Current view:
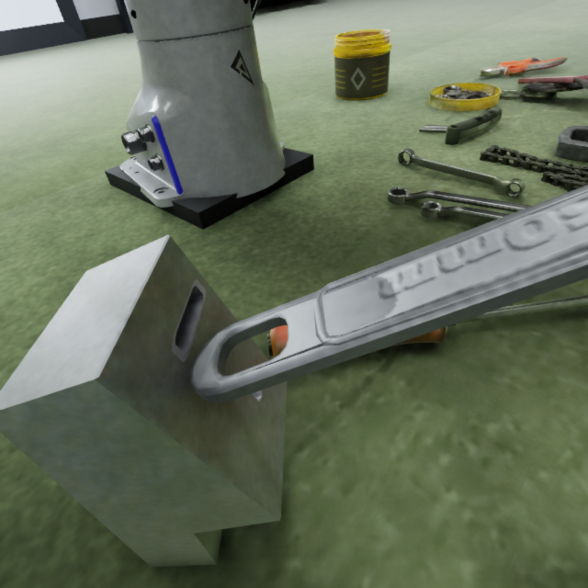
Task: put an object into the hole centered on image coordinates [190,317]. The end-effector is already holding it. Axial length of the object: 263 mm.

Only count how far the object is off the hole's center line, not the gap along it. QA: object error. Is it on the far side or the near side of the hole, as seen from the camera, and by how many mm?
Near side, 7.4 mm

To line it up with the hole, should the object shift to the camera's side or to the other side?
the other side

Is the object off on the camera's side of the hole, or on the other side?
the camera's side

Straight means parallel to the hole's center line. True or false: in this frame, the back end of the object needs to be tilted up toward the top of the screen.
False

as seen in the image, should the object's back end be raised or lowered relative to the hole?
it should be lowered.

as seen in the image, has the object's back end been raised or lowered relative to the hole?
it's been raised.

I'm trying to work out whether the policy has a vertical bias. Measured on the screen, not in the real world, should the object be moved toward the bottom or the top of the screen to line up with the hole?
Top

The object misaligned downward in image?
Yes

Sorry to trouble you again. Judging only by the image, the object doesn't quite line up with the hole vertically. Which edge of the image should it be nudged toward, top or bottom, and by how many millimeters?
Top, 15.8 mm
